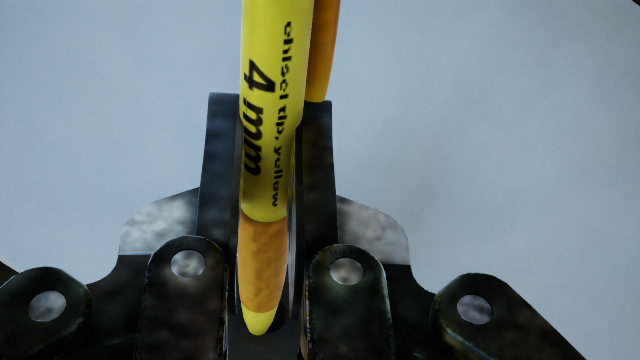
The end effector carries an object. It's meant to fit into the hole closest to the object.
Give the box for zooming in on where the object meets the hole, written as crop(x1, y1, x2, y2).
crop(180, 220, 320, 360)
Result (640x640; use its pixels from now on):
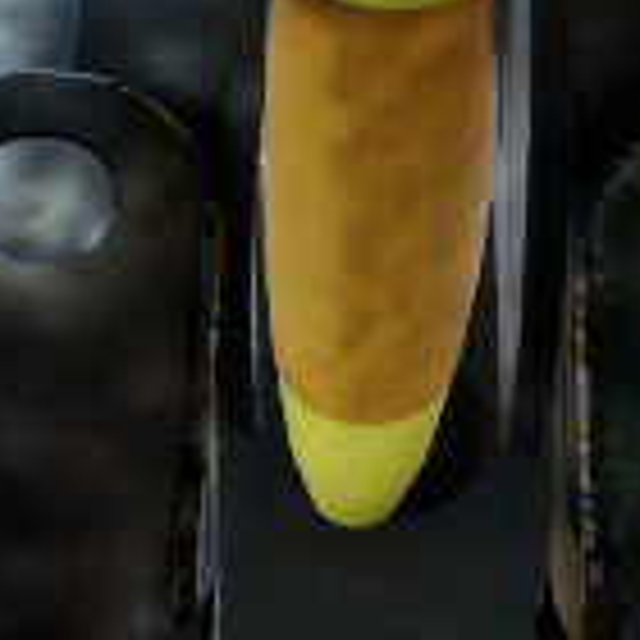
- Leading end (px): [356, 491]
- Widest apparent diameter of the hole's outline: 194 px
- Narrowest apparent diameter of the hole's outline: 167 px
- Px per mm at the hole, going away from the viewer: 15.0

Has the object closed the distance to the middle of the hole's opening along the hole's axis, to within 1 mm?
Yes
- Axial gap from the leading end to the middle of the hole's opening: 0.7 mm
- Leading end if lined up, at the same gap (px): [396, 424]
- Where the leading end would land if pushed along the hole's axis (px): [356, 497]

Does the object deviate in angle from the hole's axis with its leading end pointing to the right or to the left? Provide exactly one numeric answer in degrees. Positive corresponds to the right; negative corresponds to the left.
0

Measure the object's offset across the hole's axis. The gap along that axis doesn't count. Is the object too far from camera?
No

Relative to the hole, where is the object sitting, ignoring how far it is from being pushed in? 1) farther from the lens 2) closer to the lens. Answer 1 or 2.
2
